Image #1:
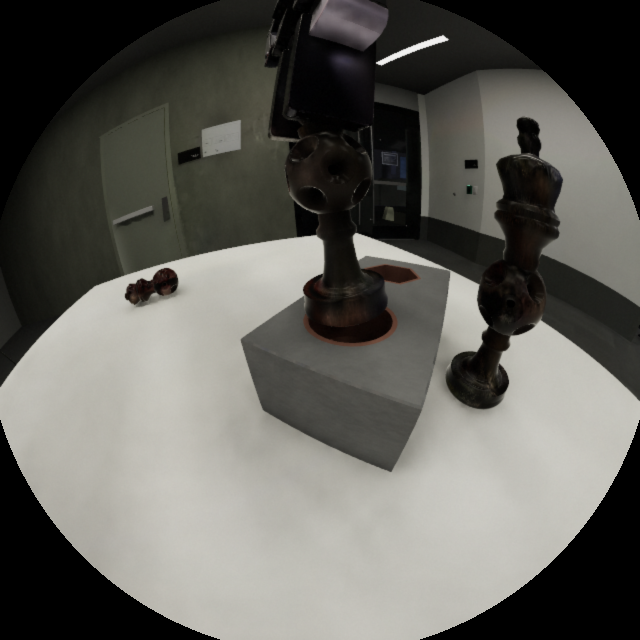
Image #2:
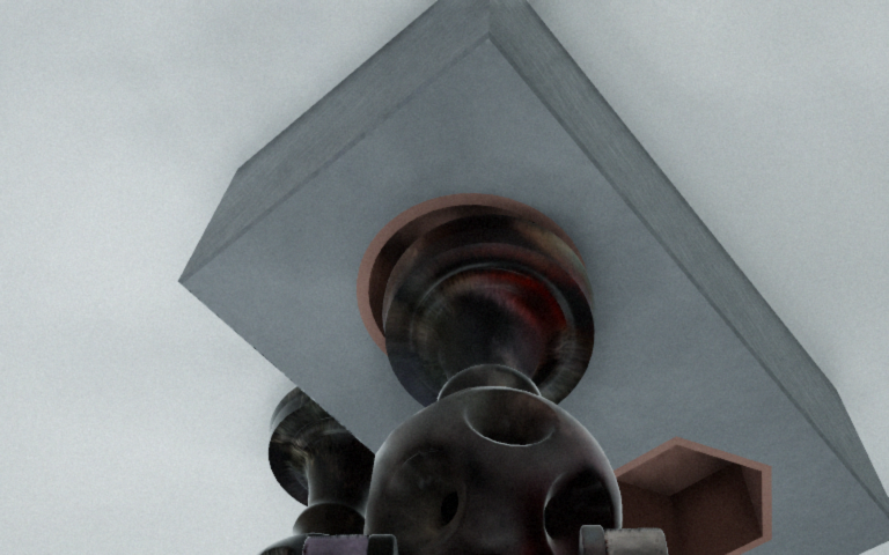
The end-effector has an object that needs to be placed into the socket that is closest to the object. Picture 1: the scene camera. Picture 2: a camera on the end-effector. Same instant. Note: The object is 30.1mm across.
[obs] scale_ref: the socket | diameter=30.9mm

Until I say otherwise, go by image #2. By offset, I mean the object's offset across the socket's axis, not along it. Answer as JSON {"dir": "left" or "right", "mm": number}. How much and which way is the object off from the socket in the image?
{"dir": "right", "mm": 2}
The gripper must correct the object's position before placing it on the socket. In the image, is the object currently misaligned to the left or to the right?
To the right
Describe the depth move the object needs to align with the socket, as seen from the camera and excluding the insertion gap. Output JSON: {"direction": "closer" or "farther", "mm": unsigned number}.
{"direction": "farther", "mm": 1}
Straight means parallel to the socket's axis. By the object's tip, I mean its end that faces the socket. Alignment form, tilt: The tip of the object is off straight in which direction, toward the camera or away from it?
The tip is off straight by 7° away from the camera.
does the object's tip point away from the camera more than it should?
yes
